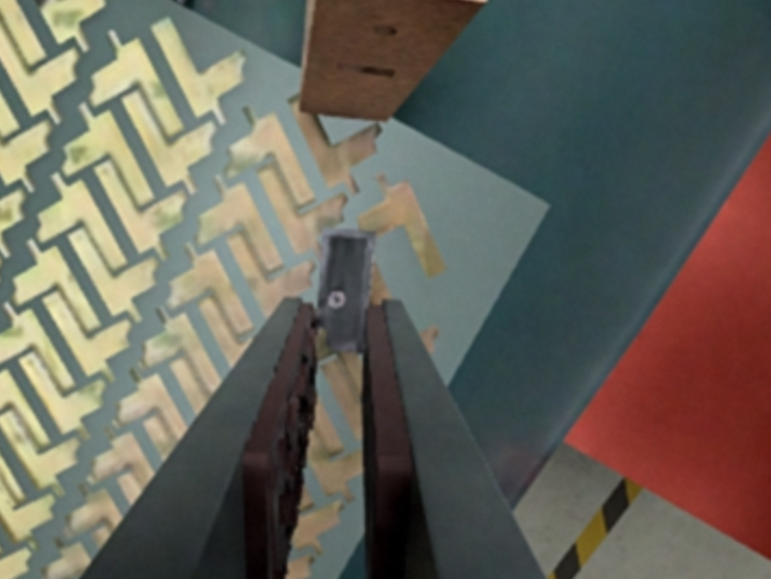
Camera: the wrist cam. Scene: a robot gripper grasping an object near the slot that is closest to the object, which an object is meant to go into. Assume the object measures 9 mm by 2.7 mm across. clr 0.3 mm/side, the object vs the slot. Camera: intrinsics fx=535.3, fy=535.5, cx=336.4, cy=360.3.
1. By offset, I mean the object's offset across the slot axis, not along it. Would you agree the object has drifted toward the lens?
Yes

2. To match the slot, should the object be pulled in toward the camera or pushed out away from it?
Pushed out
